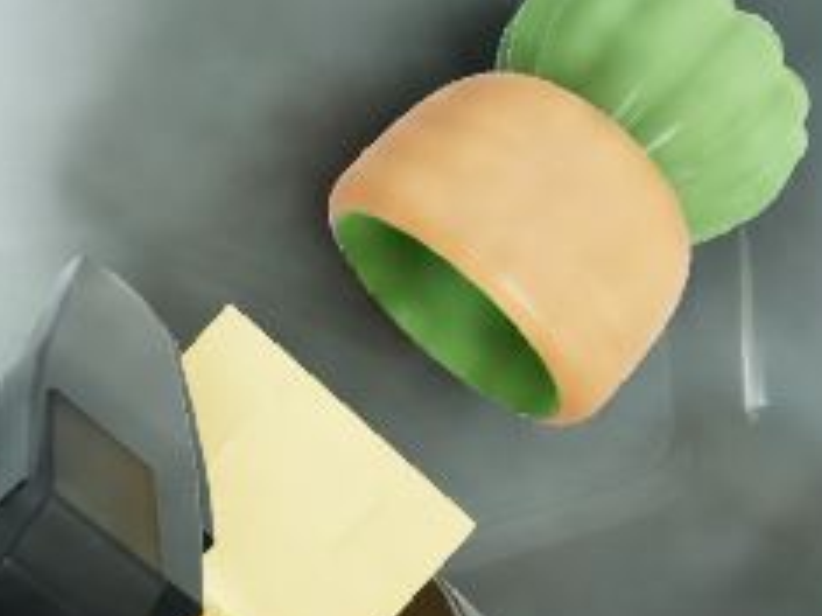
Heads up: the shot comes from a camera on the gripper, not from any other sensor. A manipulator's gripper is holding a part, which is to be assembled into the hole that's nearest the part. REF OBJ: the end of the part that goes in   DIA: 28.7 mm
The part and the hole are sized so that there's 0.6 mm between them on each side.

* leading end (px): (352, 412)
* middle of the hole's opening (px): (445, 316)
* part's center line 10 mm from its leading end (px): (279, 494)
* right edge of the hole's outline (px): (554, 414)
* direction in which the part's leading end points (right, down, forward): [0.66, -0.75, 0.00]
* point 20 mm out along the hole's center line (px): (318, 455)
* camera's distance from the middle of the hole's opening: 15.5 cm
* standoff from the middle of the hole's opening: 18 mm
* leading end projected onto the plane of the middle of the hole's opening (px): (480, 272)
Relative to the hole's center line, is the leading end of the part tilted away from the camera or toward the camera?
toward
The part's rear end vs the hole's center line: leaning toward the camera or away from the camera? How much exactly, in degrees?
away, 11.3°
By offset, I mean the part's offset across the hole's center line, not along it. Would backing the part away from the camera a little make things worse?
No
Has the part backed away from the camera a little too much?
No
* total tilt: 11.3°
